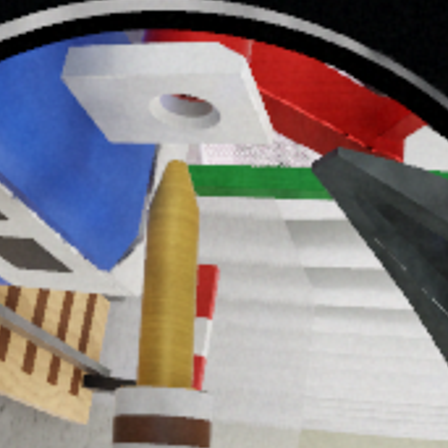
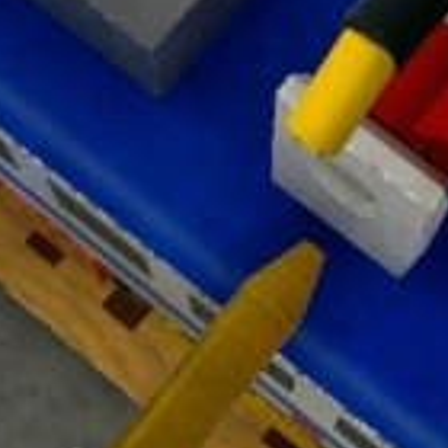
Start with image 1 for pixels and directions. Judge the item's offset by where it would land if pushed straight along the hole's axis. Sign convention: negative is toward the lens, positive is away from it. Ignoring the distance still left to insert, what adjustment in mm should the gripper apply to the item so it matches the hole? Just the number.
-2.1
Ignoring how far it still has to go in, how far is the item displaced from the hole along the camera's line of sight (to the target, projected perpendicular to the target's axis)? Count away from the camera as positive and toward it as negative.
+2.1 mm
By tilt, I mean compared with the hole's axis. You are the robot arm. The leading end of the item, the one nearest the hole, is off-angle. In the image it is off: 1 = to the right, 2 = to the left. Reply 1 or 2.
2
